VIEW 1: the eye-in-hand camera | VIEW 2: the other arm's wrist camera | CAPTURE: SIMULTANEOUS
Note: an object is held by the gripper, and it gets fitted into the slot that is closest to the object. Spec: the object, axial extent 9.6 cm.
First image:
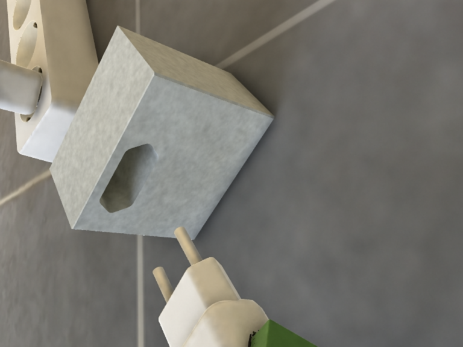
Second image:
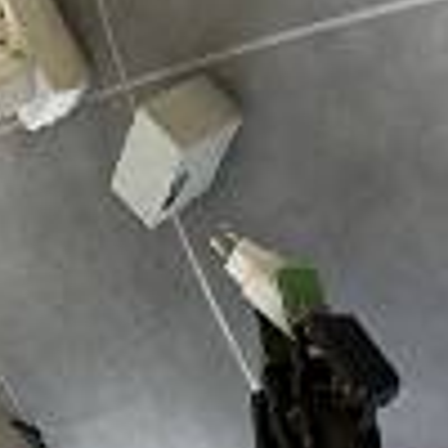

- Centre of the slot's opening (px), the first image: [129, 179]
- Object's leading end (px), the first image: [168, 251]
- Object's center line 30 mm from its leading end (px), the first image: [206, 326]
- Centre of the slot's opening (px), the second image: [174, 192]
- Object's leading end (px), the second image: [215, 231]
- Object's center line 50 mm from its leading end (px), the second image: [275, 290]
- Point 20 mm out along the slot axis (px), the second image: [197, 215]
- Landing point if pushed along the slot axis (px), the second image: [177, 193]
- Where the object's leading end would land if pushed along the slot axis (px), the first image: [134, 188]
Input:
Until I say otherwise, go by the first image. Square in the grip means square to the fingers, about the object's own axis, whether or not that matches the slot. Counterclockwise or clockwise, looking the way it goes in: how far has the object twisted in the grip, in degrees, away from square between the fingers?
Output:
counterclockwise, 6 degrees
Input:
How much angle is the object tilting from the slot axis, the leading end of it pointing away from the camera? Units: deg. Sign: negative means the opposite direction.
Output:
0
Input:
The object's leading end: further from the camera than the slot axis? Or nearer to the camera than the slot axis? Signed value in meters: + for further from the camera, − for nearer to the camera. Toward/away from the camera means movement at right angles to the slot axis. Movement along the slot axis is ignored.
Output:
0.0057
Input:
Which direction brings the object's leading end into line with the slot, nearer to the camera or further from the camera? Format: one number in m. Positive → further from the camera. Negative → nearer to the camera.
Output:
-0.0057
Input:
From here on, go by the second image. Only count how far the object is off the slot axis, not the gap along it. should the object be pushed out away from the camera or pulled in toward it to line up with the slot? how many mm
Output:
pulled in toward the camera, 5.6 mm
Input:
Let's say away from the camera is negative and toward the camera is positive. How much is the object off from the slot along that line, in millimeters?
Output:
-5.6 mm
